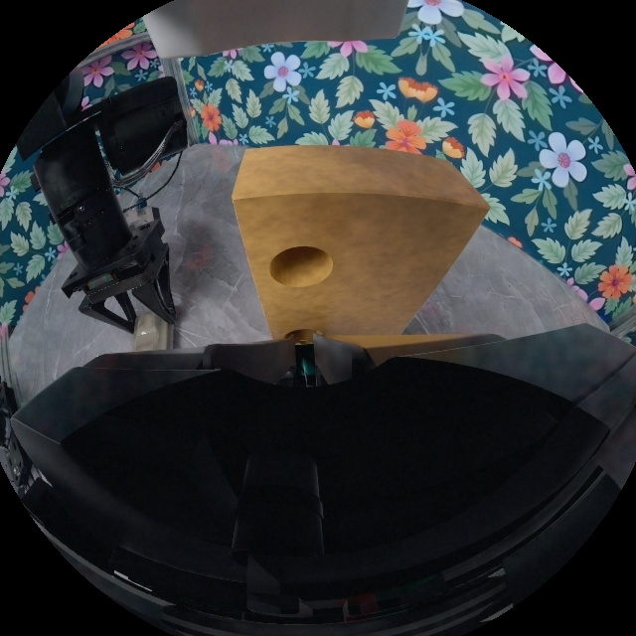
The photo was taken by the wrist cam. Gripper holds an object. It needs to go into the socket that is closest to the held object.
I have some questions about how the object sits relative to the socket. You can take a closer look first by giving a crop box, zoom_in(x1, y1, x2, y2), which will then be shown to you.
zoom_in(230, 310, 340, 420)
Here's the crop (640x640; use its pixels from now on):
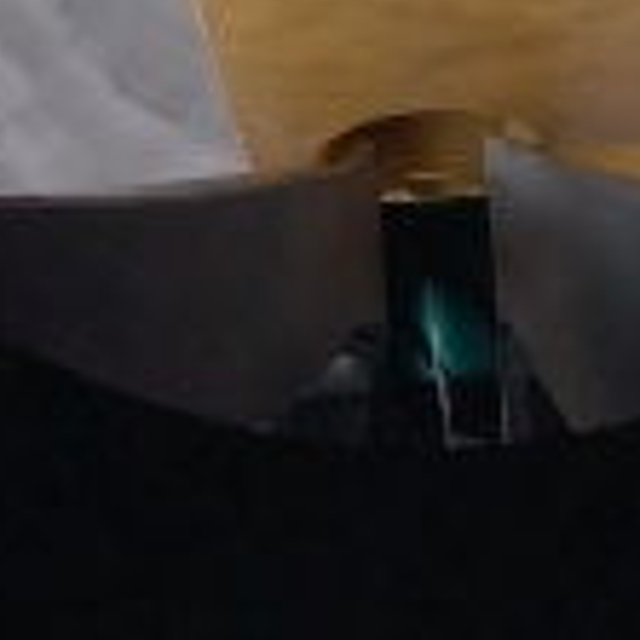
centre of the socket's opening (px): [427, 158]
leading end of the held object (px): [431, 175]
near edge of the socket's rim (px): [422, 110]
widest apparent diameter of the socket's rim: 227 px
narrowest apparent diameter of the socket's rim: 89 px
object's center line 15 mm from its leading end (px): [448, 391]
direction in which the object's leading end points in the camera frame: [-0.07, -1.00, 0.02]
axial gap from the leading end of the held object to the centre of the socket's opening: 2 mm
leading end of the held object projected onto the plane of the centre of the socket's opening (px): [429, 154]
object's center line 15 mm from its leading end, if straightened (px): [453, 390]
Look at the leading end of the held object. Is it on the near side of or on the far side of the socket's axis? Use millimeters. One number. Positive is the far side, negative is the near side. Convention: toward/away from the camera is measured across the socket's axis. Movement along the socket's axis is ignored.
-1
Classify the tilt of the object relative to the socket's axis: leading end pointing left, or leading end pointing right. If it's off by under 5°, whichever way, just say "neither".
neither
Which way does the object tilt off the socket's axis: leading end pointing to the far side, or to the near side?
near side
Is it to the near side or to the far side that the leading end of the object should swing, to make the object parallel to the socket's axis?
far side
